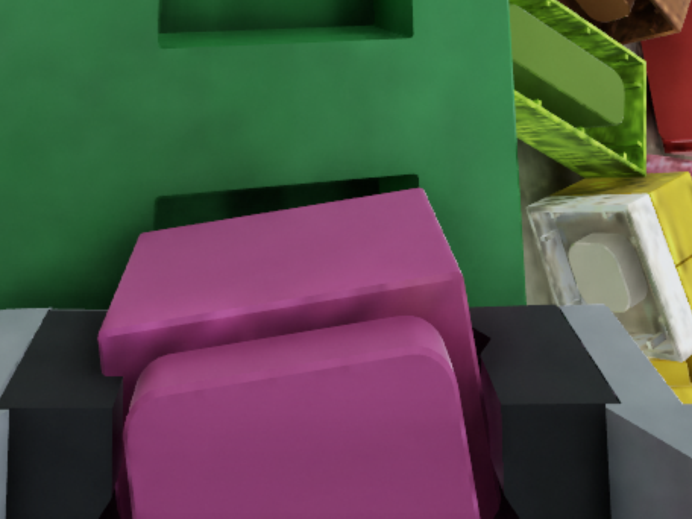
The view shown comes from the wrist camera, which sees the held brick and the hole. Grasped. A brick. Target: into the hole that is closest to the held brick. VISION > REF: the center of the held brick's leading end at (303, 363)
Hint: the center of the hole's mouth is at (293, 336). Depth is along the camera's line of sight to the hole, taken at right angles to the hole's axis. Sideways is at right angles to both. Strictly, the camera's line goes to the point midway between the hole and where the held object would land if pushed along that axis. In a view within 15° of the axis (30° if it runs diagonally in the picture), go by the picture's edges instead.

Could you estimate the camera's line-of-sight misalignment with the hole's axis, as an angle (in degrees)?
29 degrees
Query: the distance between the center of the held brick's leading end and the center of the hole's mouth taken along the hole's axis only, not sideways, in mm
6.0 mm
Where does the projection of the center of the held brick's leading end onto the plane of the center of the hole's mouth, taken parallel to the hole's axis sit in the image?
(290, 335)
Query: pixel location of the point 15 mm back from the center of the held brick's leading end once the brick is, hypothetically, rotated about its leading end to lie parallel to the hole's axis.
(348, 454)
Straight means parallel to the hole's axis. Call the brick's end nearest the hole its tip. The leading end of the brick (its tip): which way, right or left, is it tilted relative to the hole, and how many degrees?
Right, 14°
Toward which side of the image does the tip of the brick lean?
Right
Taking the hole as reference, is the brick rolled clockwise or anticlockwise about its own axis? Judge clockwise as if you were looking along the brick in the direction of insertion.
Anticlockwise
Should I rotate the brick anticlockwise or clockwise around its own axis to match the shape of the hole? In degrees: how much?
Clockwise, 9 degrees
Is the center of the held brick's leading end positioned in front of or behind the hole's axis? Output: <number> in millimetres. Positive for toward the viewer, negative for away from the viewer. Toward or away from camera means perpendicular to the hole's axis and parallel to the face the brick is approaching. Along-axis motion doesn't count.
0.3
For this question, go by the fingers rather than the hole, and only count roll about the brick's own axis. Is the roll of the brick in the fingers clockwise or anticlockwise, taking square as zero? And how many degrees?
Anticlockwise, 8 degrees
